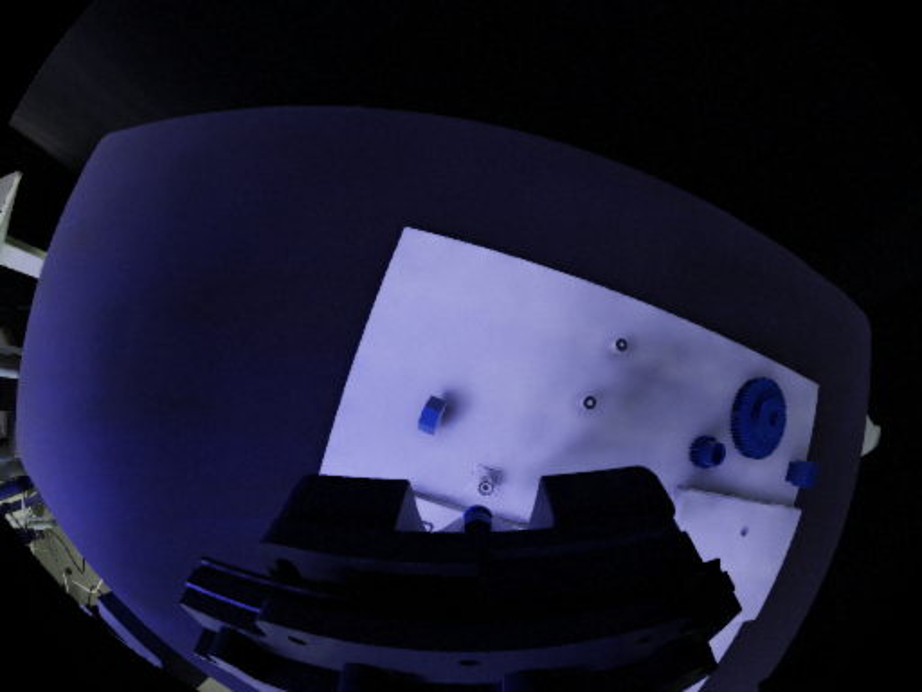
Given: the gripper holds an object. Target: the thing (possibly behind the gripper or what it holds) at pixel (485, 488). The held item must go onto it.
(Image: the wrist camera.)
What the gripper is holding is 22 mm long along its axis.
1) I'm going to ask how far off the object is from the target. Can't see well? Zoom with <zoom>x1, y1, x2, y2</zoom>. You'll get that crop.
<zoom>400, 430, 590, 620</zoom>
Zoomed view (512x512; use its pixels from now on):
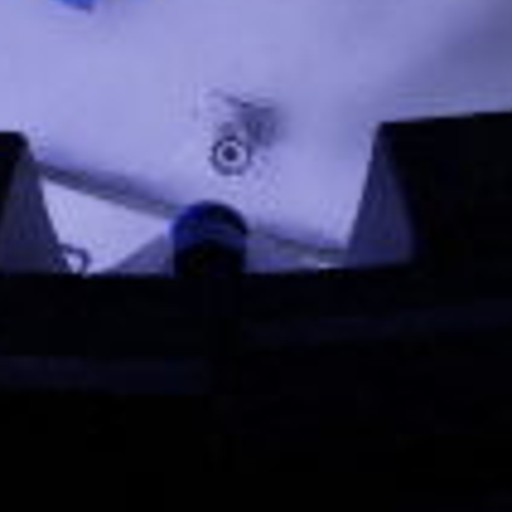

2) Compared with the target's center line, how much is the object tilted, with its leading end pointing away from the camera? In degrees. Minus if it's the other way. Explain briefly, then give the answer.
If it were straight, the object would be seen about 20° from end-on
It's seen about 30° from end-on
Its tail end leans 30 - 20 = 10° away from the camera, so its leading end points towards the camera
So: -10

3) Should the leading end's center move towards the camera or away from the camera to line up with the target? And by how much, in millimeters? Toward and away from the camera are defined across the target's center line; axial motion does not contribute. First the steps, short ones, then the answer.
Leading end at (209, 234), target at (230, 157)
Gap along the axis ≈ 26.2 mm
Pushed straight on, it lands at (208, 192)
Its miss has a component of 32.9 px away from the camera
Scale that way ≈ 4.51 px/mm
Offset = 32.9 / 4.51 = 7.3 mm
So: 7.3 mm towards

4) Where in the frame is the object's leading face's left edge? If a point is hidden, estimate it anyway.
(169, 237)

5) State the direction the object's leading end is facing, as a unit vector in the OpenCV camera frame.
[0.03, -0.02, 1.00]

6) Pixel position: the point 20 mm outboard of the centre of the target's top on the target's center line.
(234, 185)

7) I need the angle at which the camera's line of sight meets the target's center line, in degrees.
15

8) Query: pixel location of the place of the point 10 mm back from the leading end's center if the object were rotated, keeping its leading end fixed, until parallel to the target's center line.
(210, 253)
